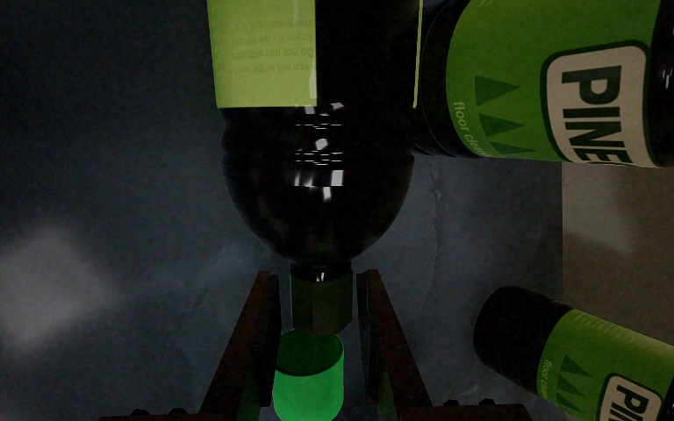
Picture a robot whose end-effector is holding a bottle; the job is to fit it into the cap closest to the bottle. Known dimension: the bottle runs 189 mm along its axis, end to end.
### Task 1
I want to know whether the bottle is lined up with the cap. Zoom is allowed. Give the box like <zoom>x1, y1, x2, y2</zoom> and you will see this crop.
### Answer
<zoom>180, 121, 480, 421</zoom>
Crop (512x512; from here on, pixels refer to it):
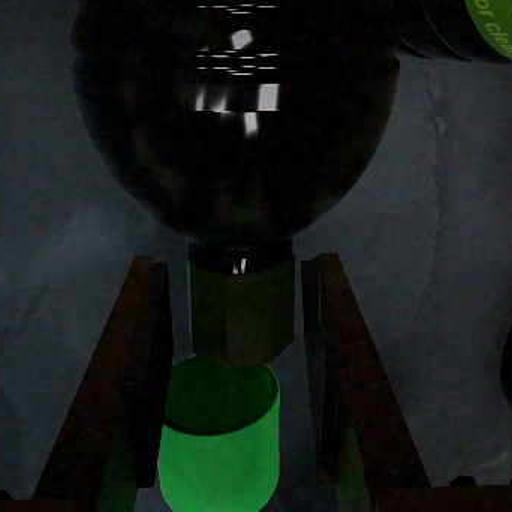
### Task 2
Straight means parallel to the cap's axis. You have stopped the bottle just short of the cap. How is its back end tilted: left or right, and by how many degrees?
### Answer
Right, 2°
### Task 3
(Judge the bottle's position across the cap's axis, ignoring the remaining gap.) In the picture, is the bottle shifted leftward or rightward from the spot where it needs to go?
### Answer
It's shifted rightward.
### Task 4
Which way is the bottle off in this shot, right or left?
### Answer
It's off to the right.
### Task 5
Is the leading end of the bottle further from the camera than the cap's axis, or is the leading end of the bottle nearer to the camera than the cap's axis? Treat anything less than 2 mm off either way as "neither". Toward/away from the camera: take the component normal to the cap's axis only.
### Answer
further
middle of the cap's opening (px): [214, 389]
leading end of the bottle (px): [240, 335]
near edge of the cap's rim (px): [215, 430]
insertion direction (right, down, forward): [0.04, 0.96, 0.27]
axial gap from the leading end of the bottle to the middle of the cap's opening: 11 mm
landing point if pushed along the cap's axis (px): [242, 376]
